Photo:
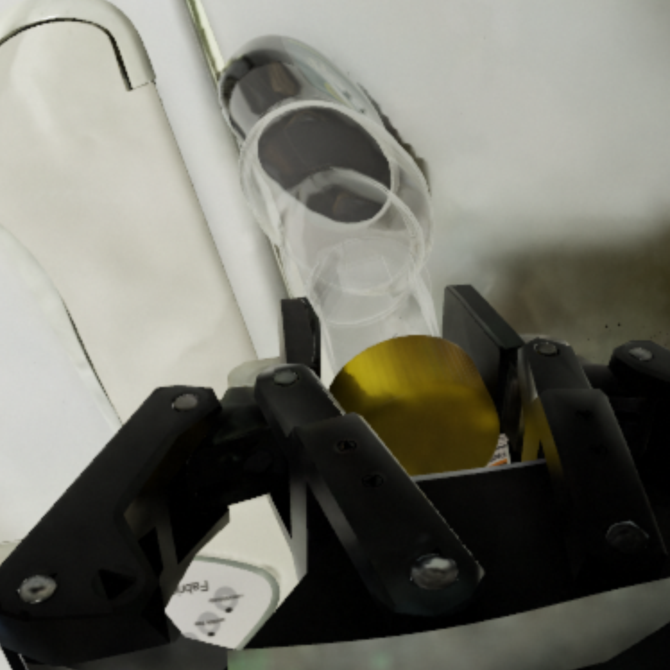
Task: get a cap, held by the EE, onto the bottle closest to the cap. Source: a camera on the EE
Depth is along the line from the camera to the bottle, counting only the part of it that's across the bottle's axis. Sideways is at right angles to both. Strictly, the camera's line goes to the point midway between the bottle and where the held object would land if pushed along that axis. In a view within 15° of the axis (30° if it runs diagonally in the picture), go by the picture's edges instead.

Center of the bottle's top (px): [380, 335]
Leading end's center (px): [402, 400]
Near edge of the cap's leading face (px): [383, 339]
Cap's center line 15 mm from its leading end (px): [419, 447]
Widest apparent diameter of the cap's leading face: 160 px
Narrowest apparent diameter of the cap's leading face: 118 px
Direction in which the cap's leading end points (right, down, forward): [-0.02, -0.51, 0.86]
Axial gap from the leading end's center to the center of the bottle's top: 17.4 mm
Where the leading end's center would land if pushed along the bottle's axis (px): [388, 356]
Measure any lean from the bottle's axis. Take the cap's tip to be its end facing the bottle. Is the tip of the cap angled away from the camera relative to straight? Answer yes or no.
no
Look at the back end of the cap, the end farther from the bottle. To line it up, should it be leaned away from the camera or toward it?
Toward it
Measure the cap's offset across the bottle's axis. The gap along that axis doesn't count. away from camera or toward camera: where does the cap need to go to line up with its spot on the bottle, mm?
toward camera, 6.3 mm
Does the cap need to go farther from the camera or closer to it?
Closer to the camera, by 6.3 mm.
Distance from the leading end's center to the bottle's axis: 6.3 mm
